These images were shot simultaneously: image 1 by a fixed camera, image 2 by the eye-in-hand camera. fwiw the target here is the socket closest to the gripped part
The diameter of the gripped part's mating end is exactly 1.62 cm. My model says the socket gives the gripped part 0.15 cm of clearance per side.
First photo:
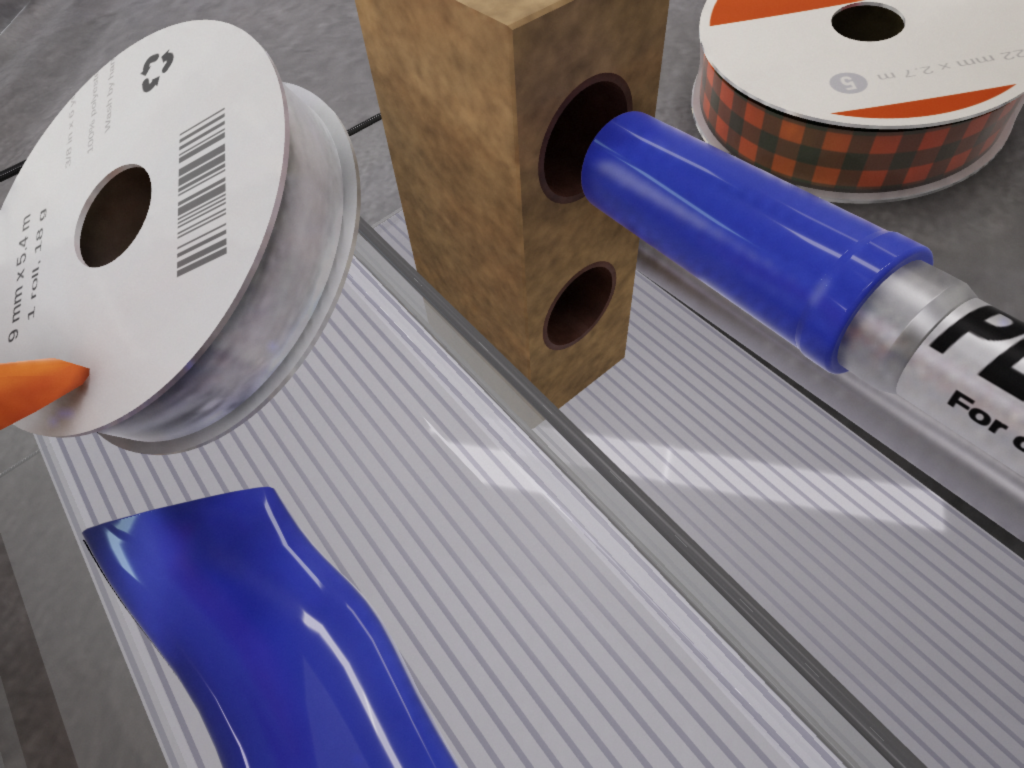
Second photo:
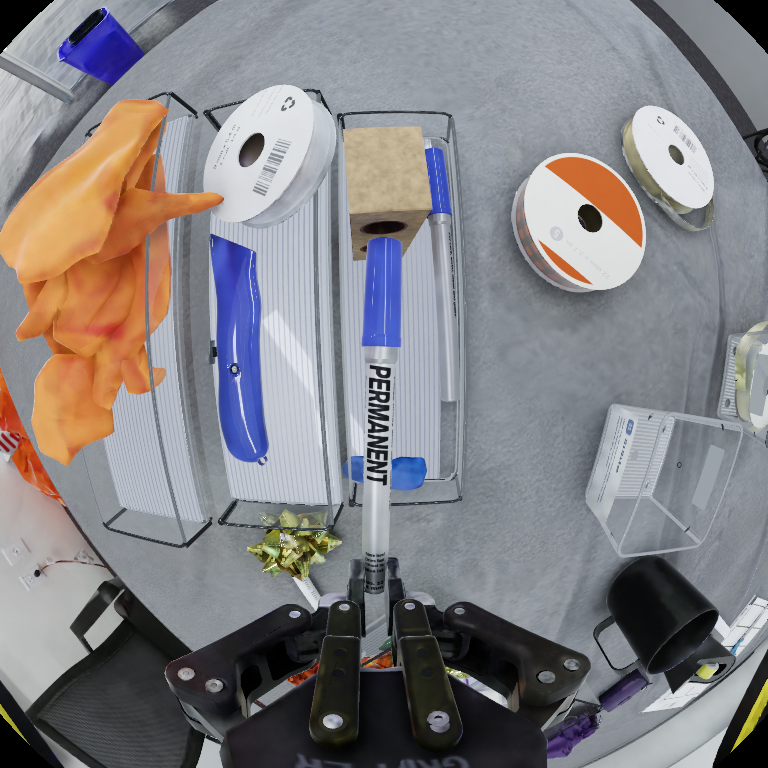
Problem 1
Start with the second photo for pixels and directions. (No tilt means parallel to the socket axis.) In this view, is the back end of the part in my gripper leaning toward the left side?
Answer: Yes

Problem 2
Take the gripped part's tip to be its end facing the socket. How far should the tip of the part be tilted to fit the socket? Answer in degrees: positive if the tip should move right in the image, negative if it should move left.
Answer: -7°

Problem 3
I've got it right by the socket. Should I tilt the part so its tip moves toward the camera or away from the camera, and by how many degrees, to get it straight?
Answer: Tip toward the camera, 6°
